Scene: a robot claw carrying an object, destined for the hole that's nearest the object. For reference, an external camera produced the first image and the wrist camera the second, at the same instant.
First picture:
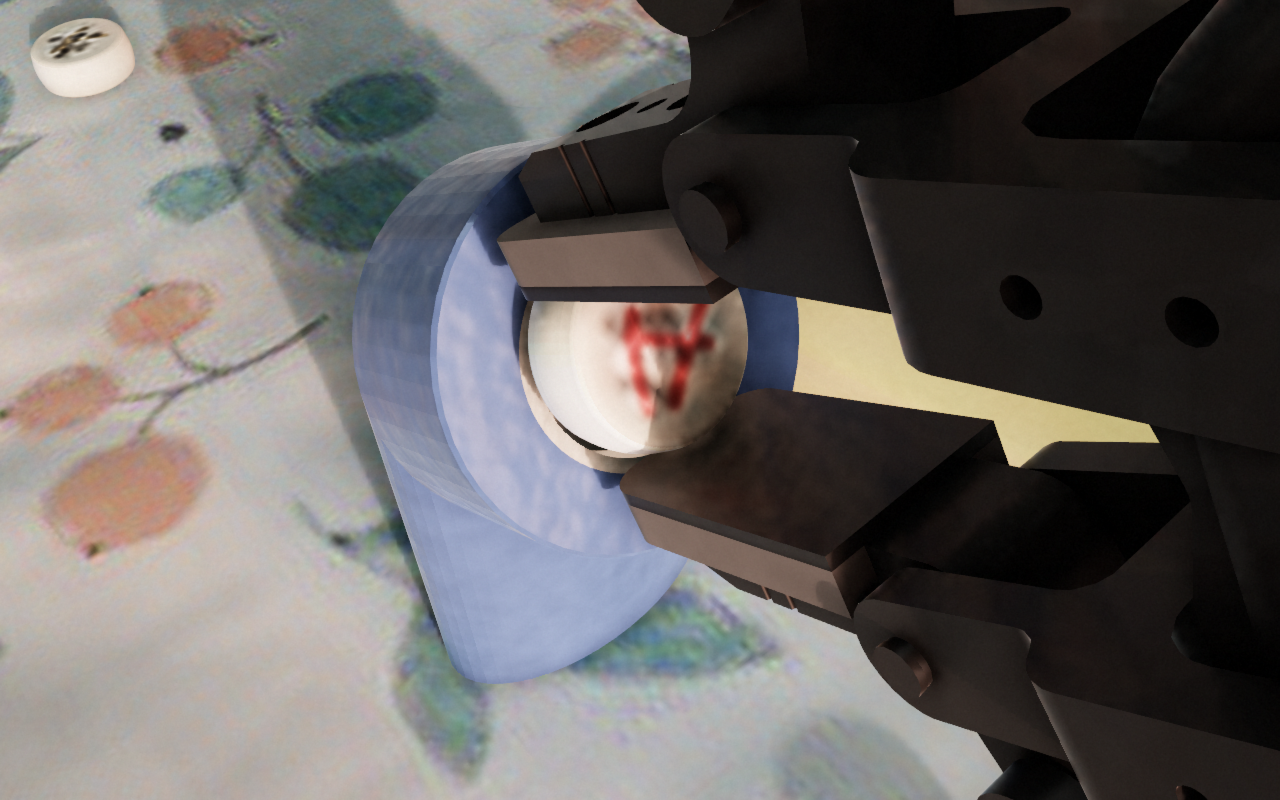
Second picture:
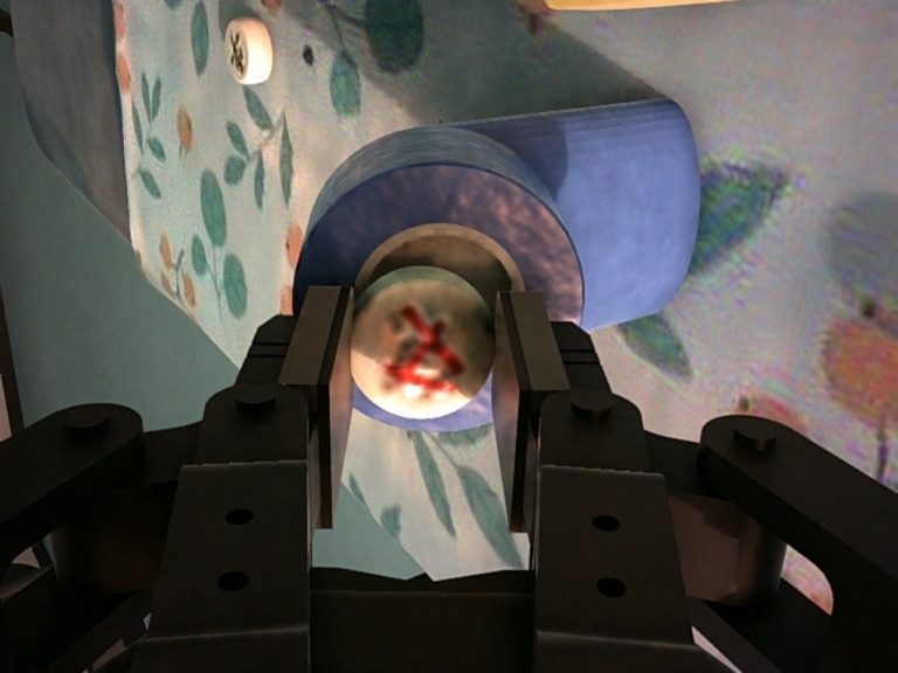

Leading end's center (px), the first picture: (613, 340)
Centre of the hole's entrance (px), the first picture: (634, 347)
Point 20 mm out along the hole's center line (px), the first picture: (734, 361)
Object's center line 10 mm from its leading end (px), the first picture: (668, 340)
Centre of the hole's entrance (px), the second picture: (439, 306)
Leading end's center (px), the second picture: (420, 332)
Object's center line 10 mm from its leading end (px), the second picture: (421, 352)
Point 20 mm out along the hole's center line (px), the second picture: (444, 357)
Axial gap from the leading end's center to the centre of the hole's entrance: 3.2 mm
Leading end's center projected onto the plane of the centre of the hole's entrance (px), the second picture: (420, 325)
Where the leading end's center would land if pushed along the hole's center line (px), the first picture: (599, 338)

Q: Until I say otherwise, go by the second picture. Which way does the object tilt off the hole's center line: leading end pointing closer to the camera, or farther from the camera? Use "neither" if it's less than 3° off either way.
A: Farther

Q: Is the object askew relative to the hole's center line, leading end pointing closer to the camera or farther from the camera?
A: Farther

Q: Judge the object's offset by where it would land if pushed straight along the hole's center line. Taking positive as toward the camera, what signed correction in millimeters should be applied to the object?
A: +3.2 mm

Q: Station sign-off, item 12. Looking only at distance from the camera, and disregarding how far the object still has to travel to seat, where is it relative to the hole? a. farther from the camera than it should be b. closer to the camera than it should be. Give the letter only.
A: a
